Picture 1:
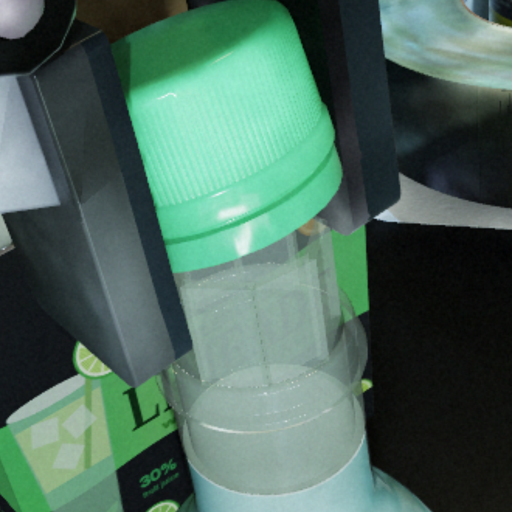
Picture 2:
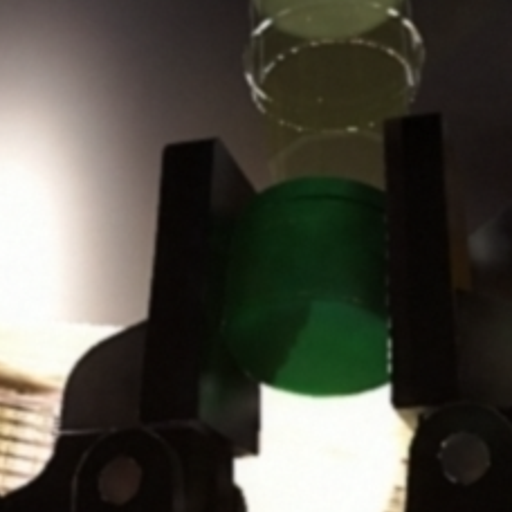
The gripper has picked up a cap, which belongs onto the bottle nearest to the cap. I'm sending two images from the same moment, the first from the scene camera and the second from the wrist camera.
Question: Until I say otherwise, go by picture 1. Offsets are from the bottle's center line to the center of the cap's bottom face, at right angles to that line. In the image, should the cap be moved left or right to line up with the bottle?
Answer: Right
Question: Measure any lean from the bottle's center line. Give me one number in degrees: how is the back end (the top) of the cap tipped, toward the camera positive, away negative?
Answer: -10°
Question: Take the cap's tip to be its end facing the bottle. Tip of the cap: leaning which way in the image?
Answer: Right
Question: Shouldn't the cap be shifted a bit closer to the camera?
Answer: No
